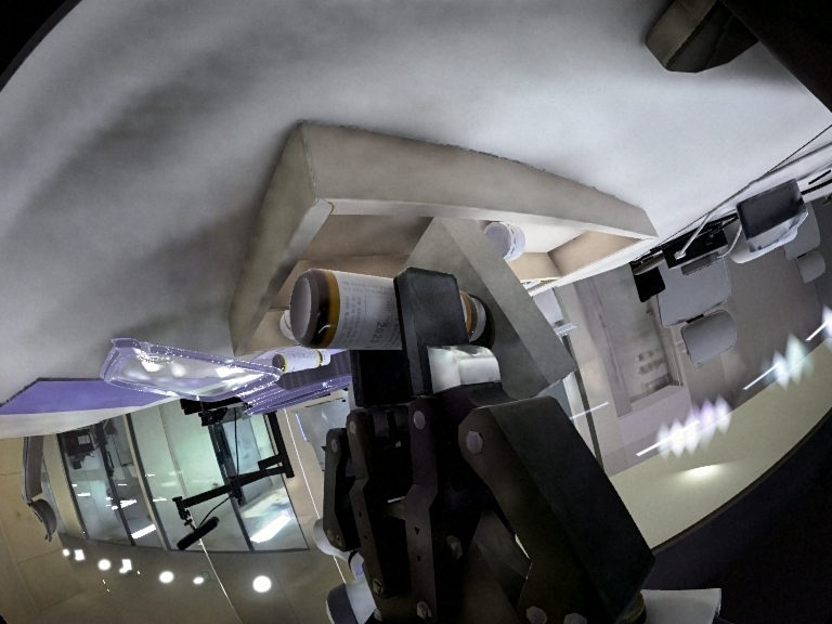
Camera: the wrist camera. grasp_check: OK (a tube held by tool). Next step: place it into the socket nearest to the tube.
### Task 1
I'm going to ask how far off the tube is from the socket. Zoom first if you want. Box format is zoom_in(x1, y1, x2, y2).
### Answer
zoom_in(220, 180, 540, 500)
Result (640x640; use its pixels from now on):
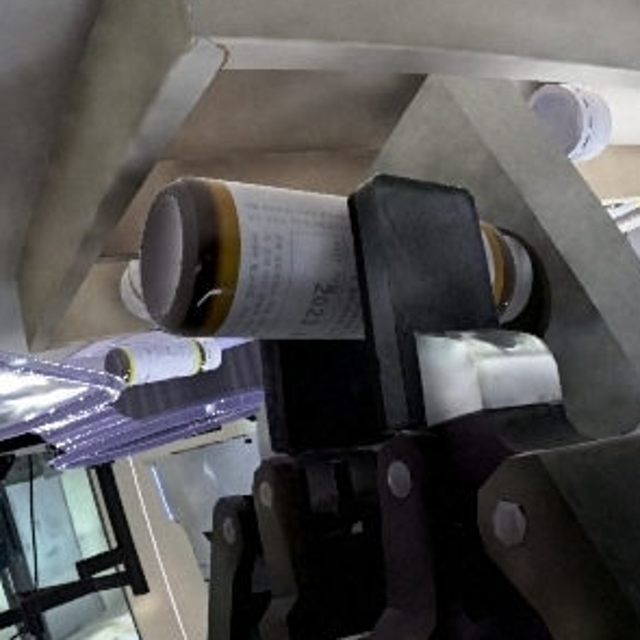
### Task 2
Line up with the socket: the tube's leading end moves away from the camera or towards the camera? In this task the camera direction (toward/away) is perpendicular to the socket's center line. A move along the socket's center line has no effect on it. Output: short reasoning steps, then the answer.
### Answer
Leading end at (498, 278), socket at (499, 294)
Gap along the axis ≈ 5.4 mm
Pushed straight in, it lands at (516, 275)
Its miss has a component of 20.8 px towards the camera
Scale that way ≈ 3.43 px/mm
Offset = 20.8 / 3.43 = 6.1 mm
Final answer: away
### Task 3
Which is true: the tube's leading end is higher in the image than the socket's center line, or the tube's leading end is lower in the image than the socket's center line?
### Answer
higher
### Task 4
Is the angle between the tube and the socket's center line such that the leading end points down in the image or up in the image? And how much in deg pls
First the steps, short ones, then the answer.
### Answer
Leading end at (498, 278)
50 mm back along its center line: (283, 264)
If it were straight, that would be at (284, 322)
The difference has a component of 57.2 px up in the image
At about 6.23 px/mm, that's 57.2 / 6.23 = 9.2 mm
Its rear end leans asin(9.2 / 50) = 11° that way, so its leading end points down in the image
Final answer: down, 11°
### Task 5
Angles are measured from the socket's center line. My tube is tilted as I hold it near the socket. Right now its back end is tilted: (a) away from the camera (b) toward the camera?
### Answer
b
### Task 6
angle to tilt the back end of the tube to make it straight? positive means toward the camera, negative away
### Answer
-2°
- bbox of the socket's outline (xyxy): [458, 237, 543, 350]
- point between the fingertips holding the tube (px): (357, 226)
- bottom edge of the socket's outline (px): (511, 350)
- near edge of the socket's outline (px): (542, 285)
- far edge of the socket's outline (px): (460, 302)
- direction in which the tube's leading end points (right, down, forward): [0.78, 0.06, 0.62]
